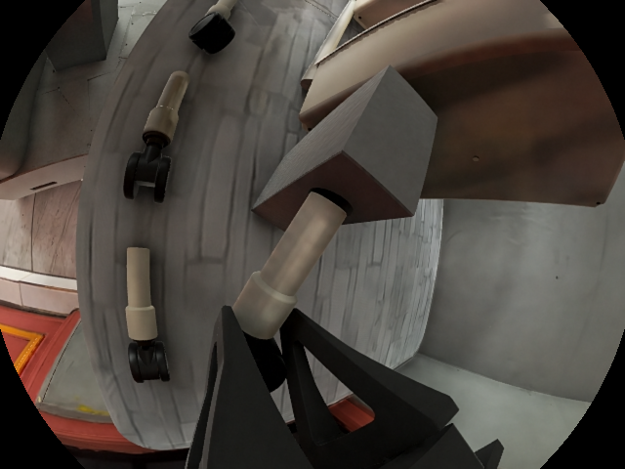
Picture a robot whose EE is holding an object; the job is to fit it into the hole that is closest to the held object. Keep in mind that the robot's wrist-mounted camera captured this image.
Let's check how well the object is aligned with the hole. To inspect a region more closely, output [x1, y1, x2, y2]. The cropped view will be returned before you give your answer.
[110, 110, 440, 440]
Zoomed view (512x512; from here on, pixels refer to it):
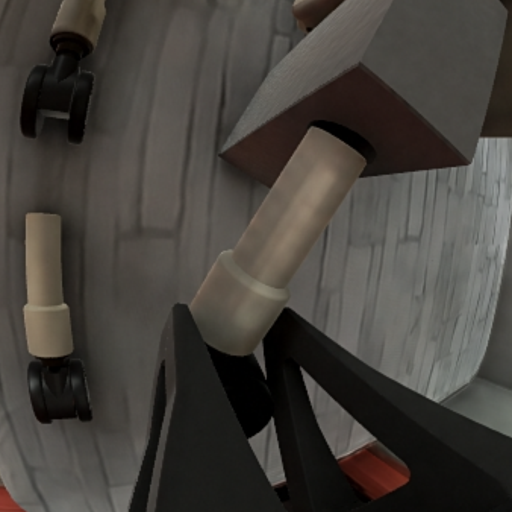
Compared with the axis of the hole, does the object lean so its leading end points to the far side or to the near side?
near side
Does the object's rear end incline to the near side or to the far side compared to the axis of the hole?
far side
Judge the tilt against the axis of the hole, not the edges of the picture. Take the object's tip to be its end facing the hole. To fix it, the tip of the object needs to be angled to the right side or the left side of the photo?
It needs to be angled to the left side.
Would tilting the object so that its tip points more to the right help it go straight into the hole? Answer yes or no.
no
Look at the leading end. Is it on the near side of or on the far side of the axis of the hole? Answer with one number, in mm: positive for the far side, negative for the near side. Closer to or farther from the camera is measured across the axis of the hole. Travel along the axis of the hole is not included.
-7.5
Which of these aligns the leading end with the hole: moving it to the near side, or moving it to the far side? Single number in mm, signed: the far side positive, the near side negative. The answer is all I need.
7.5
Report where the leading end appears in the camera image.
(339, 144)
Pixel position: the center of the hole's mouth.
(341, 143)
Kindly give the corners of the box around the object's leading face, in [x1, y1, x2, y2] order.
[311, 125, 367, 162]
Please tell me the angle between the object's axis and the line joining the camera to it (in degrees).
83°
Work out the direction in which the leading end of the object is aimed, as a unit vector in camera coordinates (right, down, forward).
[0.54, -0.84, -0.04]
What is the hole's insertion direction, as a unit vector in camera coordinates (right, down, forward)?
[0.44, -0.87, 0.24]
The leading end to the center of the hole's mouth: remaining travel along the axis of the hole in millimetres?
3.6 mm
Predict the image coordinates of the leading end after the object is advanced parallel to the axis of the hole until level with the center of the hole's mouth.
(345, 131)
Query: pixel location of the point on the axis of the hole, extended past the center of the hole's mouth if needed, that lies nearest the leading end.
(335, 155)
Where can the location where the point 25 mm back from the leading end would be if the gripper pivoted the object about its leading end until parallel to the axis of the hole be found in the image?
(291, 239)
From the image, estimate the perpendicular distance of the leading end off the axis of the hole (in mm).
7.5 mm
